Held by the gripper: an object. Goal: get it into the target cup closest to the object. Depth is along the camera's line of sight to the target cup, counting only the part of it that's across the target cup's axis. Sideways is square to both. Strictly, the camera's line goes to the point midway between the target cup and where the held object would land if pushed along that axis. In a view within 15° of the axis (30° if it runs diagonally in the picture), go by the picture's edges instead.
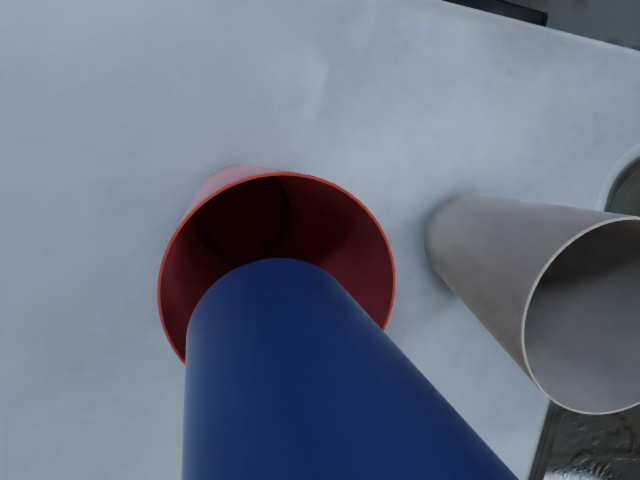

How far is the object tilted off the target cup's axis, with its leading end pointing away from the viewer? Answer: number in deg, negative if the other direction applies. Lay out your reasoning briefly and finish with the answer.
Leading end at (270, 330)
50 mm back along its center line: (304, 422)
If it were straight, that would be at (294, 395)
The difference has a component of 30.6 px away from the viewer
At about 3.08 px/mm, that's 30.6 / 3.08 = 9.9 mm
Its rear end leans asin(9.9 / 50) = 11° that way, so its leading end points toward the viewer
So: -11

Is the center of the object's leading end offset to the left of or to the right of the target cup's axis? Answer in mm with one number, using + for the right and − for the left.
-9.0

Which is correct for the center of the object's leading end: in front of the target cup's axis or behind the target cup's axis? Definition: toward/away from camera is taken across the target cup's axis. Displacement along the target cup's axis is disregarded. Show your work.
Leading end at (270, 330), target cup at (280, 291)
Gap along the axis ≈ 13.8 mm
Pushed straight in, it lands at (265, 316)
Its miss has a component of 16.9 px away from the viewer
Scale that way ≈ 2.47 px/mm
Offset = 16.9 / 2.47 = 6.8 mm
So: behind

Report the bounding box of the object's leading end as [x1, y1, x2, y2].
[187, 256, 348, 396]

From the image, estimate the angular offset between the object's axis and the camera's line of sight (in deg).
35

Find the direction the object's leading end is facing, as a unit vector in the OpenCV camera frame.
[-0.27, -0.41, 0.87]

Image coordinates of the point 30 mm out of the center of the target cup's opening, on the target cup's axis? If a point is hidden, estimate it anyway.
(294, 319)

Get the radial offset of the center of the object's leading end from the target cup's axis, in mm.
11.3
